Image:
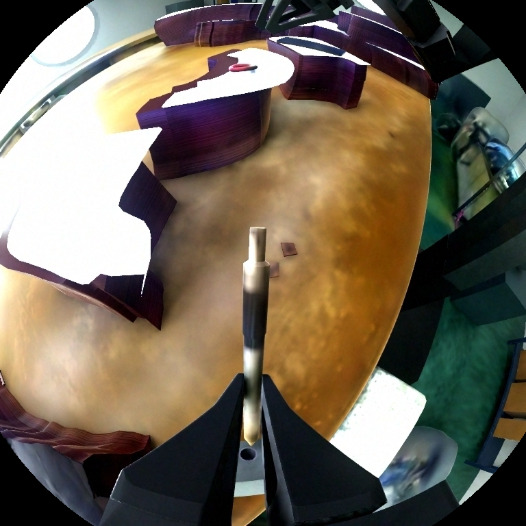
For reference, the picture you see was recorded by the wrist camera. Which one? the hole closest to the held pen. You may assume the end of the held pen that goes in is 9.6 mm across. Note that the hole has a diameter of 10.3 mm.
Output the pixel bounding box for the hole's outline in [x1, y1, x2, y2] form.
[240, 448, 255, 460]
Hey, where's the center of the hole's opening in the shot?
(248, 454)
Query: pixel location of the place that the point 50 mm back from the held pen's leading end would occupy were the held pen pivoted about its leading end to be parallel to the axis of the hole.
(251, 402)
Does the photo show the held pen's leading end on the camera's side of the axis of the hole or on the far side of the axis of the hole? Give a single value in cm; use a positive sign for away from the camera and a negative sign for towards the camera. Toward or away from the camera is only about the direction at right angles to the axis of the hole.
0.6
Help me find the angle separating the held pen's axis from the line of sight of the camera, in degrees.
28°
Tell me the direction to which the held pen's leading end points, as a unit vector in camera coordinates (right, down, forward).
[-0.04, 0.97, 0.22]
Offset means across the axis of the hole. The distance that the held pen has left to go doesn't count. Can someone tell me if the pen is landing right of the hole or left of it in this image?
It's landing right of it.
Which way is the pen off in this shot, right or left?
It's off to the right.
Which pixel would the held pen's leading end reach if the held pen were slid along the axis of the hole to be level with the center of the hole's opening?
(251, 447)
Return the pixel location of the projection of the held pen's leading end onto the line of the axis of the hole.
(248, 452)
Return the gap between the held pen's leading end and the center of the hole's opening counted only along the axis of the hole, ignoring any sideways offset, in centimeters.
0.3 cm
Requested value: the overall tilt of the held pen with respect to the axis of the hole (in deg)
1°
